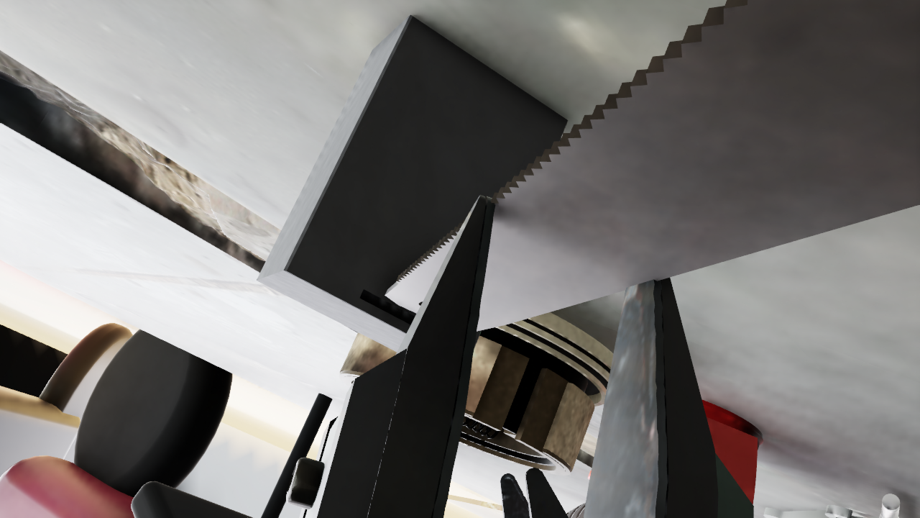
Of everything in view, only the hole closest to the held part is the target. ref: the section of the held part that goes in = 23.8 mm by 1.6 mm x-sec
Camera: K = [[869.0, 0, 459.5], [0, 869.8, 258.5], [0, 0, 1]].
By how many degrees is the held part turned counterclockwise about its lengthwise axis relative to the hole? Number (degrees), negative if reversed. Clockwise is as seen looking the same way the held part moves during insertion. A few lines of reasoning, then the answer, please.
Across its leading end, its midline runs from (394, 299) to (453, 326)
Matched to the hole, that would run from (394, 299) to (452, 327)
So it's rolled about 1° counterclockwise
So: +1
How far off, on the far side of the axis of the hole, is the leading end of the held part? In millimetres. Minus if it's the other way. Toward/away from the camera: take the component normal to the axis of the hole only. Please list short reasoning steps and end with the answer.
Leading end at (423, 313), hole at (402, 315)
Gap along the axis ≈ 4.7 mm
Pushed straight in, it lands at (416, 314)
Its miss has a component of 14.5 px away from the camera
Scale that way ≈ 3.55 px/mm
Offset = 14.5 / 3.55 = 4.1 mm
So: +4.1
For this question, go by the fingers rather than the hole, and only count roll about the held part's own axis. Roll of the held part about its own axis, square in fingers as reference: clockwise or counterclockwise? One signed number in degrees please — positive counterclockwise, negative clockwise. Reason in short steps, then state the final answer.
Across its leading end, its midline runs from (394, 299) to (453, 326)
Square in the fingers, that would run from (393, 303) to (454, 323)
So it's rolled about 7° clockwise
So: -7
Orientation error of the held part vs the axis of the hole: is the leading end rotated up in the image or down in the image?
Down
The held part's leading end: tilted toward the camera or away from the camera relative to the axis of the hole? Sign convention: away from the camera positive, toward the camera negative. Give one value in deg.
+12
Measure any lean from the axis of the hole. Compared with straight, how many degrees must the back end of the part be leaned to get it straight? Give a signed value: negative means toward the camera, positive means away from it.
+12°
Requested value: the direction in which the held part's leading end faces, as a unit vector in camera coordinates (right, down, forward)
[-0.23, 0.15, 0.96]
